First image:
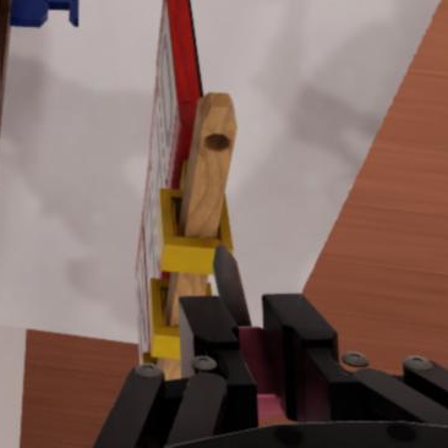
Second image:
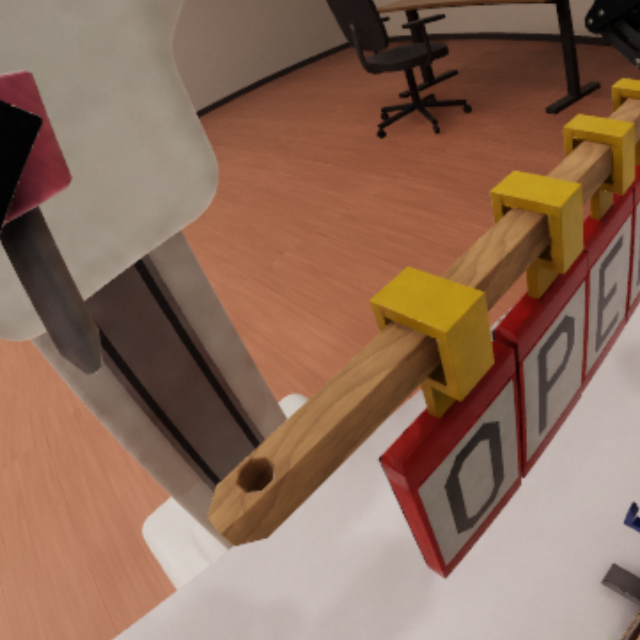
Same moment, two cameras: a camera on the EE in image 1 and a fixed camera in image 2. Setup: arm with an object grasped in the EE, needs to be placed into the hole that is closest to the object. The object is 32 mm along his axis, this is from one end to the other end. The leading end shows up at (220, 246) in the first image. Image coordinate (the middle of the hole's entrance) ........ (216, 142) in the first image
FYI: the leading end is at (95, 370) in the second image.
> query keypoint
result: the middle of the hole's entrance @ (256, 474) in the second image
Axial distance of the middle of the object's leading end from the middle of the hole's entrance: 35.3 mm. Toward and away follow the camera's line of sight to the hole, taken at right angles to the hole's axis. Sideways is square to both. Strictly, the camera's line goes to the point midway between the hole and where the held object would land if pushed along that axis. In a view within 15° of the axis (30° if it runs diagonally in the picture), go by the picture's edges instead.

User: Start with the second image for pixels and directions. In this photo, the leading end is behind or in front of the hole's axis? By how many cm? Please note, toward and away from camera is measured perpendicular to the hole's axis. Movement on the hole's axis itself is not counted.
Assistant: 0.47 cm in front
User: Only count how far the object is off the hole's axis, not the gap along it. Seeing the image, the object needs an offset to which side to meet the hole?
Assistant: The right
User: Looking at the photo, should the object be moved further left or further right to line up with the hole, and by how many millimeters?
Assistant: Further right, 8.2 mm
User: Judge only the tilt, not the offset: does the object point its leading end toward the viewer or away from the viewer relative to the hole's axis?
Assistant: toward
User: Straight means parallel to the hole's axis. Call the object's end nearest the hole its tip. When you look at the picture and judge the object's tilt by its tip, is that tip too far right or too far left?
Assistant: The tip is too far left.
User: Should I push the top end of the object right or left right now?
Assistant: Left
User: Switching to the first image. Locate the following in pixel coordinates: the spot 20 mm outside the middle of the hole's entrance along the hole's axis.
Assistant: (226, 210)
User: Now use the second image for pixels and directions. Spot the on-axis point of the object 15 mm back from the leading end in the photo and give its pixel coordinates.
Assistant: (31, 250)
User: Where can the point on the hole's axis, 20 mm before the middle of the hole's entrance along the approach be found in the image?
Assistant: (197, 395)
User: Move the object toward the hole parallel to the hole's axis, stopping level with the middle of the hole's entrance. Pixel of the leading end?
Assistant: (232, 524)
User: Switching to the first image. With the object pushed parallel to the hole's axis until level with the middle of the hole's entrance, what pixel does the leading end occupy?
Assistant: (203, 119)
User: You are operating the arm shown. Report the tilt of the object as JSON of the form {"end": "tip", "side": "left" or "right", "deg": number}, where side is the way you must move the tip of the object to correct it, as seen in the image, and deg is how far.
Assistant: {"end": "tip", "side": "right", "deg": 5}
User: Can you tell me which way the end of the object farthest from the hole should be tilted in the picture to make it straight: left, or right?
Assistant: Left
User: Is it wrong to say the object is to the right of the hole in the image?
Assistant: Yes
